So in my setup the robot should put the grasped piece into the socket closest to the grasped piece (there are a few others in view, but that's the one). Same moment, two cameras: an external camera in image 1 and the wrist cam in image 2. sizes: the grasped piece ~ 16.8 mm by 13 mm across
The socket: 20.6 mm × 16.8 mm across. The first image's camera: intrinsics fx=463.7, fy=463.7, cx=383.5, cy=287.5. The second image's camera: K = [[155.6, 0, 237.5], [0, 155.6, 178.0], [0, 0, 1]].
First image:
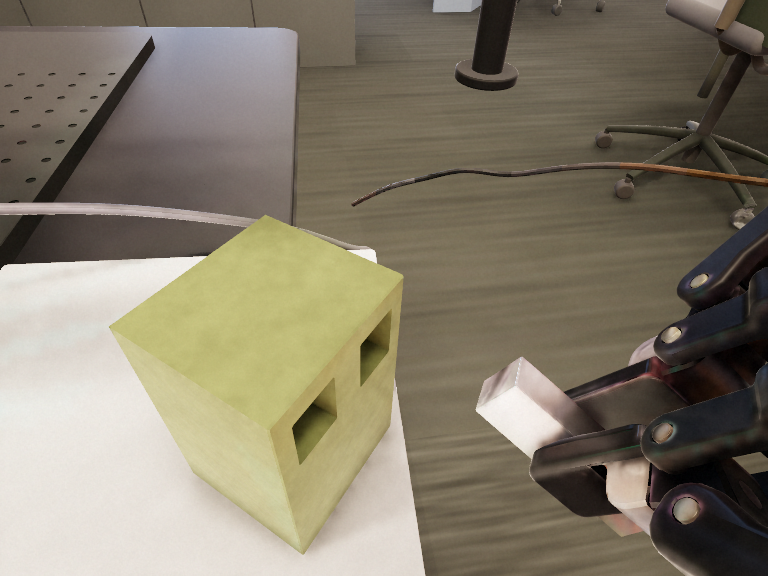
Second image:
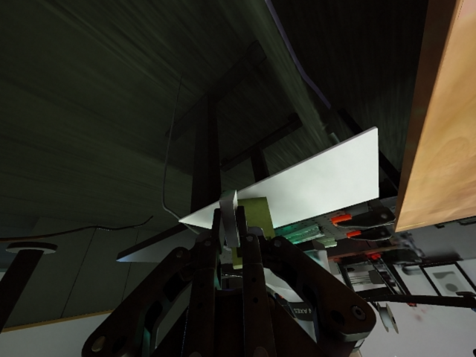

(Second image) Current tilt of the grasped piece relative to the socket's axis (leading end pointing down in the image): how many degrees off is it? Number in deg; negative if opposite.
28

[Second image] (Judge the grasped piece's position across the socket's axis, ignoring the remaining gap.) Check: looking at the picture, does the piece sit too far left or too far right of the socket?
Too far left

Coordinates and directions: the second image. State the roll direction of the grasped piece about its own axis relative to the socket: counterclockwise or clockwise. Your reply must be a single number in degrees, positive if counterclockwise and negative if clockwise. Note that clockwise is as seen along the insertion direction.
-12

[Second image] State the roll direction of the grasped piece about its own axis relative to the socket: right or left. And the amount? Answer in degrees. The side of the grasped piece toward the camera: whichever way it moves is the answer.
12° left

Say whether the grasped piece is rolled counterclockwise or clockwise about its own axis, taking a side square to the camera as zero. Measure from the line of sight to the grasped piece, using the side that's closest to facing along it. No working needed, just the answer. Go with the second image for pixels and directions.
Clockwise

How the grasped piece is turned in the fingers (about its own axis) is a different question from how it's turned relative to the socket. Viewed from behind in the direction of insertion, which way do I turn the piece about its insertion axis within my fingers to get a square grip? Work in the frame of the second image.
Anticlockwise

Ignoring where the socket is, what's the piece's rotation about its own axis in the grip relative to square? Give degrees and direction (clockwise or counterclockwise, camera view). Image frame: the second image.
11° clockwise
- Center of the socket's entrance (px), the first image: (375, 348)
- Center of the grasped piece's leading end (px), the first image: (497, 382)
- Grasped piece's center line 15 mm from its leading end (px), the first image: (536, 416)
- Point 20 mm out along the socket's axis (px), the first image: (435, 379)
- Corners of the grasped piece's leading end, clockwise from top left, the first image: (483, 380), (522, 355), (514, 385), (473, 410)
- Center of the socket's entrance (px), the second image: (243, 247)
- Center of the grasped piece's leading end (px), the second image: (234, 240)
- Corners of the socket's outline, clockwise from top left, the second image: (235, 239), (248, 238), (251, 256), (237, 257)
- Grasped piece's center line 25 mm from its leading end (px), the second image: (231, 222)
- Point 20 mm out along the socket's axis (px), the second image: (243, 244)
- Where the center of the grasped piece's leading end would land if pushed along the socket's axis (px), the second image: (235, 247)
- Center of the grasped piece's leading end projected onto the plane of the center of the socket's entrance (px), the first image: (392, 331)
